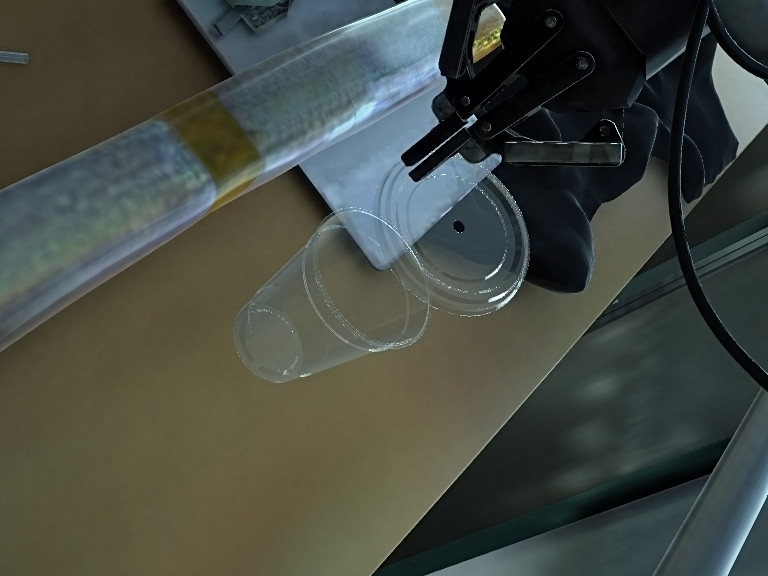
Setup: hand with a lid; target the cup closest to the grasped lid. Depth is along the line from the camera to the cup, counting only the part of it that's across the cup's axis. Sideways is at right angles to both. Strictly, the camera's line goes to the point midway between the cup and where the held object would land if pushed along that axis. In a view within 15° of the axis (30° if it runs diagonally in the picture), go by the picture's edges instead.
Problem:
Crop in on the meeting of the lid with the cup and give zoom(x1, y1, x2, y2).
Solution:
zoom(170, 100, 580, 510)
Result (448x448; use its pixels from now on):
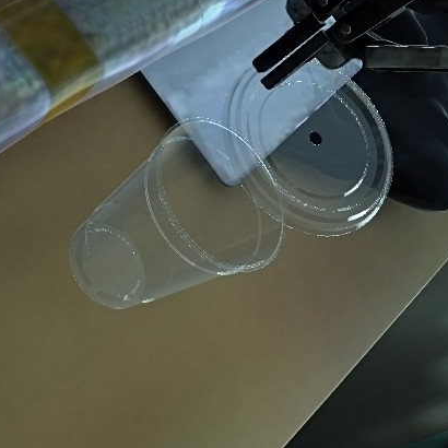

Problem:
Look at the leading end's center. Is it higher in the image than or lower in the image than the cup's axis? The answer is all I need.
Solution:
Lower

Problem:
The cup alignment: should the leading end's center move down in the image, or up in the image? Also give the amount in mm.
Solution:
Up, 1.9 mm

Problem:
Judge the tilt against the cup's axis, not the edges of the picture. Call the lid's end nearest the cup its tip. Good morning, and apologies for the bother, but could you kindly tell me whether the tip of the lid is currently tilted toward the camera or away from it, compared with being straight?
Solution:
Away

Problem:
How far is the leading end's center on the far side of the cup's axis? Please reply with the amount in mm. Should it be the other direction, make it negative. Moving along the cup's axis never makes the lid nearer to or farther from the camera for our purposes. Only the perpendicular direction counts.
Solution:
-21.7

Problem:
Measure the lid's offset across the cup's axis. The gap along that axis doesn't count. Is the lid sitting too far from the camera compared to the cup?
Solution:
No
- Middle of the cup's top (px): (223, 192)
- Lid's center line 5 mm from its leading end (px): (312, 140)
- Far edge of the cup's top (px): (268, 164)
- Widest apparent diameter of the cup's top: 168 px
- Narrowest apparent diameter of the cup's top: 110 px
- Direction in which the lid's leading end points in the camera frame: [-0.47, 0.37, 0.80]
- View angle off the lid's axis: 41°
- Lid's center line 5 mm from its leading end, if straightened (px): (314, 140)
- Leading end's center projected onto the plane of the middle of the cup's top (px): (202, 210)
